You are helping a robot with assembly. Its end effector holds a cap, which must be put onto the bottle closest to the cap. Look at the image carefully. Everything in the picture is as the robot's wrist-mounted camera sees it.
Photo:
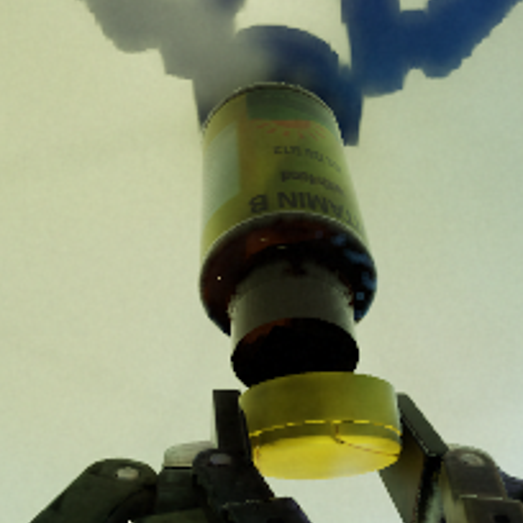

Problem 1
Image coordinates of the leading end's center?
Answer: (316, 399)
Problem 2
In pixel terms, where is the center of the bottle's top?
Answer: (295, 361)
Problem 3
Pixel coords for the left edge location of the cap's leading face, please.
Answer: (238, 404)
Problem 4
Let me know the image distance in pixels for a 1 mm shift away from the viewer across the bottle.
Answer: 2.5
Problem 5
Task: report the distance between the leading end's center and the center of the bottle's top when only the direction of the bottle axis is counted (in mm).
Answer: 7.7 mm
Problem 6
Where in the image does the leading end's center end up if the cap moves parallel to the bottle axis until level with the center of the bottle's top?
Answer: (314, 374)
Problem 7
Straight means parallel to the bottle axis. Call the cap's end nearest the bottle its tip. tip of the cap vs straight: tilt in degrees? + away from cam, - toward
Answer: -18°
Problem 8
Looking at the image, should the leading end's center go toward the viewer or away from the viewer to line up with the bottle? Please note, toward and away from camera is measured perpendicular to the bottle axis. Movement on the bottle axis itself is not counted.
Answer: toward
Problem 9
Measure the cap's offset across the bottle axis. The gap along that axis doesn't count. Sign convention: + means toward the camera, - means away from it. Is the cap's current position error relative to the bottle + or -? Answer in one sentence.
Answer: The error is -.
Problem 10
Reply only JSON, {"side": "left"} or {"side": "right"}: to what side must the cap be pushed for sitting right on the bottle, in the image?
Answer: {"side": "left"}
